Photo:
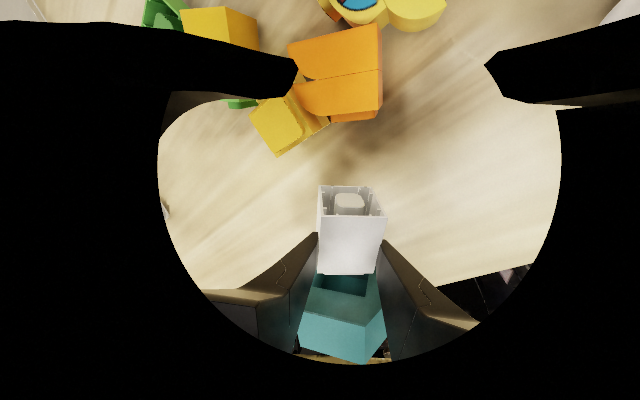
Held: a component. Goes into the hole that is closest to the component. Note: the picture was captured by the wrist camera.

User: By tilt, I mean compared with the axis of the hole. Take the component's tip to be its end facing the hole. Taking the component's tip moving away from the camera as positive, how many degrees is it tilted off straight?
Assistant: 3°
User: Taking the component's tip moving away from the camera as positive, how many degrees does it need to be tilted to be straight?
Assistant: -3°
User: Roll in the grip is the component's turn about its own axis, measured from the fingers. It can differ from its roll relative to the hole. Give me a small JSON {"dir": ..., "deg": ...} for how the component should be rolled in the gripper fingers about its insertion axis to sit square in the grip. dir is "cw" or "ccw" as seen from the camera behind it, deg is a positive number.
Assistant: {"dir": "cw", "deg": 10}
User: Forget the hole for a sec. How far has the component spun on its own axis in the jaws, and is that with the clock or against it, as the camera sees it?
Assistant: 10 degrees against the clock
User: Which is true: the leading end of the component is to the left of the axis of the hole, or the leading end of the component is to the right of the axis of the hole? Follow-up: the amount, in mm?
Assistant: 0.3 mm right
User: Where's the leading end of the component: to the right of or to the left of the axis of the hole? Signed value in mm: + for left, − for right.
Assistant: -0.3
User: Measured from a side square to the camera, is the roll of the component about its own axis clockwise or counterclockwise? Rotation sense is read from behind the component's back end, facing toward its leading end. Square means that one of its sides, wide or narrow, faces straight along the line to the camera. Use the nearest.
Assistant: Counterclockwise
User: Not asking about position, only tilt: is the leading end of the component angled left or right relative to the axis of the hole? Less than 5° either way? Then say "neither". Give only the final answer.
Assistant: Left
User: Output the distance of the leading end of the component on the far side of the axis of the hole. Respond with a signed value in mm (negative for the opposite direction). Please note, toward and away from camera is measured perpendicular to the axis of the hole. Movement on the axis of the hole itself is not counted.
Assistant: 0.1
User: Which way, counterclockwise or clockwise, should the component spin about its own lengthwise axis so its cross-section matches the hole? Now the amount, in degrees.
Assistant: 20° clockwise
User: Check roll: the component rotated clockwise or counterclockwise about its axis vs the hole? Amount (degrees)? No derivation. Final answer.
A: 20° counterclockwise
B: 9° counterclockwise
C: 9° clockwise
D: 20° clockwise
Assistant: A
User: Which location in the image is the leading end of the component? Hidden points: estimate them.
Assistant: (341, 258)
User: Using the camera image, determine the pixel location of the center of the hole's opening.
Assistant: (341, 268)
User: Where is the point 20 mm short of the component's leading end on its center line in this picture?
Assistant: (344, 233)
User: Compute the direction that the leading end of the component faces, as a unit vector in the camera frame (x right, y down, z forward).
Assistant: [-0.05, 0.86, 0.51]
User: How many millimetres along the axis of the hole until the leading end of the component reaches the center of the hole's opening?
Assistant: 8.9 mm
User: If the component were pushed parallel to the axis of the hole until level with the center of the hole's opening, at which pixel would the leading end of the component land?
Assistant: (341, 268)
